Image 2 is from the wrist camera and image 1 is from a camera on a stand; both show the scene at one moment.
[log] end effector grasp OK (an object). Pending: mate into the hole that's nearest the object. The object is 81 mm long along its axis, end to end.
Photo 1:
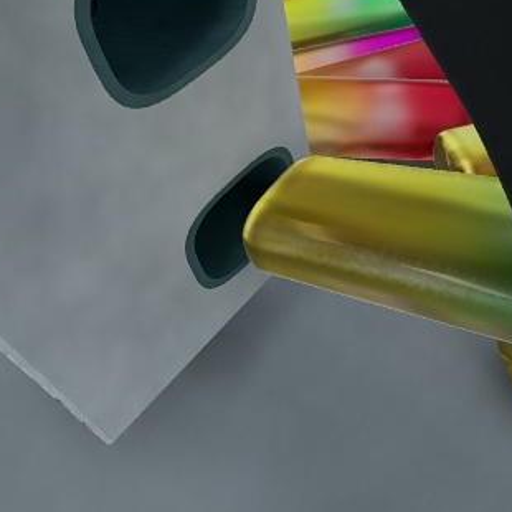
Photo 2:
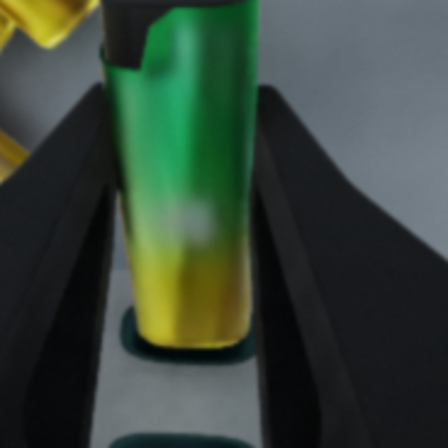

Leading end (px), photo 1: [277, 210]
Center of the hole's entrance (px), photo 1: [247, 218]
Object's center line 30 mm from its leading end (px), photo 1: [477, 250]
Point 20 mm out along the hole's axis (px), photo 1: [346, 250]
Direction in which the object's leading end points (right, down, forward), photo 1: [-0.80, -0.31, 0.52]
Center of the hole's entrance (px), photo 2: [190, 332]
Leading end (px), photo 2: [193, 328]
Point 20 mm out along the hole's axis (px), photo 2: [197, 276]
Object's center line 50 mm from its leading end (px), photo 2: [184, 152]
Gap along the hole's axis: 8 mm
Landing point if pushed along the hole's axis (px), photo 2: [191, 349]
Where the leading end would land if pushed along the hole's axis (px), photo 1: [239, 198]
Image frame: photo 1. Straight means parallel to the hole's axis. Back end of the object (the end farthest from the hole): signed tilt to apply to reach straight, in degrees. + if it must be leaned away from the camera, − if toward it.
-3°
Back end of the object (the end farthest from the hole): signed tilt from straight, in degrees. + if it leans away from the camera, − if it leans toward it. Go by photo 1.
3°
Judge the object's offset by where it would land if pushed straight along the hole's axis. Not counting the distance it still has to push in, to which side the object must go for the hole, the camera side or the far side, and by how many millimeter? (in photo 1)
To the far side, 3 mm.
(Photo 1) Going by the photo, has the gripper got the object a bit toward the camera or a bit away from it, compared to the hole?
A bit toward the camera, 3 mm.
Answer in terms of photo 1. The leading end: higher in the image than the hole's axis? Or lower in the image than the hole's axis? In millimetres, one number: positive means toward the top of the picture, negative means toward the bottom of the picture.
3
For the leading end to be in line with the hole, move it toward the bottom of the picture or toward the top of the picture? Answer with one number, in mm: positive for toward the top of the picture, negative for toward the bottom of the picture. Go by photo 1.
-3
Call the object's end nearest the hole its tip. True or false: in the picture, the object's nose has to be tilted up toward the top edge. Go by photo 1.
True
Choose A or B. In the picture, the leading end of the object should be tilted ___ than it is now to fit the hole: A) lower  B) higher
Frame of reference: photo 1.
B
